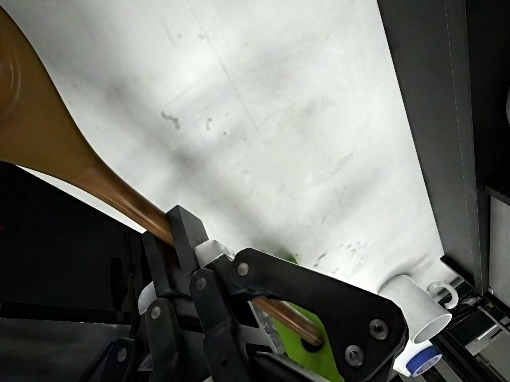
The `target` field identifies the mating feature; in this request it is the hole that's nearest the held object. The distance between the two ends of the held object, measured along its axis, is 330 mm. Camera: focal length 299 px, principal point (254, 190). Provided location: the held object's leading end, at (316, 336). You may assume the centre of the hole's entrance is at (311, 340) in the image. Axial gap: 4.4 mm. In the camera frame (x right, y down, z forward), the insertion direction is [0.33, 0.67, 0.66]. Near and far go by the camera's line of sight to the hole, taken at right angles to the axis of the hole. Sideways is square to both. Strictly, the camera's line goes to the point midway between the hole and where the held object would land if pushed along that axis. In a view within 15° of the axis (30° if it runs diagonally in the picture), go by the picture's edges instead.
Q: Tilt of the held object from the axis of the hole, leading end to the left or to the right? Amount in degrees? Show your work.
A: Leading end at (316, 336)
50 mm back along its center line: (293, 320)
If it were straight, that would be at (304, 314)
The difference has a component of 11.5 px to the left
At about 1.24 px/mm, that's 11.5 / 1.24 = 9.3 mm
Its tail end leans asin(9.3 / 50) = 11° that way, so its leading end points to the right
=> right, 11°

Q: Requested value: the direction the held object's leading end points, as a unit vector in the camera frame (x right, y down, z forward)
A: [0.50, 0.58, 0.64]

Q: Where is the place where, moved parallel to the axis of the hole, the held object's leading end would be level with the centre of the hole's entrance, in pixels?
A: (317, 338)
